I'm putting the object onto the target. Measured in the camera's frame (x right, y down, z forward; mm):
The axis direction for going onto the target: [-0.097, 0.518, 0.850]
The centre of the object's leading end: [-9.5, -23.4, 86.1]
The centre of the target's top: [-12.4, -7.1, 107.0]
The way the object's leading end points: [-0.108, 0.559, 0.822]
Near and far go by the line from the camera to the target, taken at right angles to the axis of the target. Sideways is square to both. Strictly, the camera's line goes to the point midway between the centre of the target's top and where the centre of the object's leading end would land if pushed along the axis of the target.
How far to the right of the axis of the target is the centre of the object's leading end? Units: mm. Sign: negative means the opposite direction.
0
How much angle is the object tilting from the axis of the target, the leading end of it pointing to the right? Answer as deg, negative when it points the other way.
-0.8
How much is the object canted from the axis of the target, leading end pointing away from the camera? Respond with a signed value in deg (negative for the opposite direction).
-2.8
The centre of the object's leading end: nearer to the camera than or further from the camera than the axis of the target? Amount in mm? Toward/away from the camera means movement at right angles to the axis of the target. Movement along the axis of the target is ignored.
3 mm further
